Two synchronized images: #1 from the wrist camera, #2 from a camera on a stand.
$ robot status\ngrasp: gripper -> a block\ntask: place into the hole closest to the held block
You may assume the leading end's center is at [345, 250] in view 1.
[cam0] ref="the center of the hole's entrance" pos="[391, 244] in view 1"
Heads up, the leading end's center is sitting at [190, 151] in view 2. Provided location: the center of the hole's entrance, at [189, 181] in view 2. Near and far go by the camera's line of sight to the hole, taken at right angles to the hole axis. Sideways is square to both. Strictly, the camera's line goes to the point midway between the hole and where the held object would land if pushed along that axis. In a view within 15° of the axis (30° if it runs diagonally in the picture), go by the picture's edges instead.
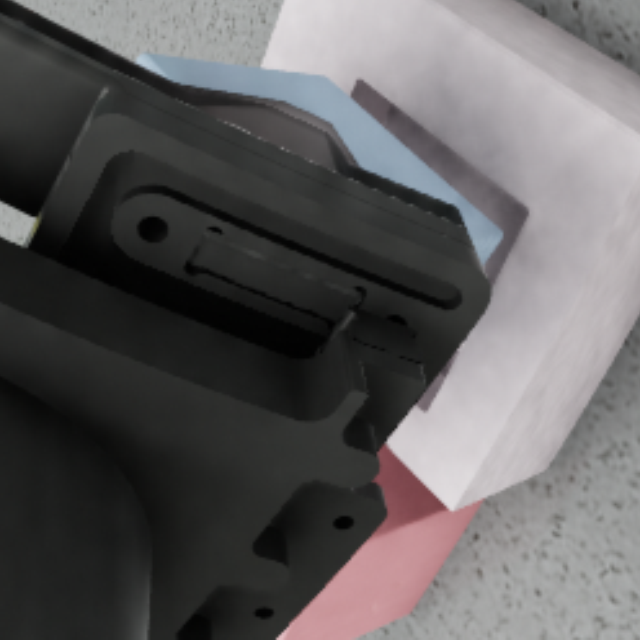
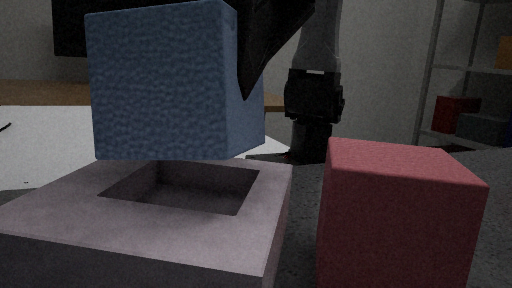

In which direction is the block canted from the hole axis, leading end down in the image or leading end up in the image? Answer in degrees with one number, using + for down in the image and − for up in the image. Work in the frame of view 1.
+1
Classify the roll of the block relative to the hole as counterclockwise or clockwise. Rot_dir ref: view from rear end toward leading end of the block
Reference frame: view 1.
clockwise
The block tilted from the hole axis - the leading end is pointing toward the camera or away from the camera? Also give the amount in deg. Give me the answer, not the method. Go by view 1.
11 degrees away
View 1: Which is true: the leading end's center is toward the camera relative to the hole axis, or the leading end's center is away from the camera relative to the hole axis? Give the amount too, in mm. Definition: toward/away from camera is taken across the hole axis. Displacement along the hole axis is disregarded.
0.0 mm
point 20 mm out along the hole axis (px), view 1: [325, 253]
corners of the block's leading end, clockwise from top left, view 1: [326, 73], [508, 233], [365, 427], [213, 260]
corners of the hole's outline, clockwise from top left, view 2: [95, 195], [157, 157], [260, 170], [235, 216]
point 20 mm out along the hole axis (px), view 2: [190, 138]
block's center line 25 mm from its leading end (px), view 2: [187, 94]
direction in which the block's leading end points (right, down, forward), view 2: [0.04, 0.99, 0.10]
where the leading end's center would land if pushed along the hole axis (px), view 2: [189, 181]
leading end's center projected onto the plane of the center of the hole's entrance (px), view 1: [391, 244]
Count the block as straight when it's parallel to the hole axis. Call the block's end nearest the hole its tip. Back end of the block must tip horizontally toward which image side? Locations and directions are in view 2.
Right
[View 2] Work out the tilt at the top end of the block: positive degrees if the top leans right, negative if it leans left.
-5°
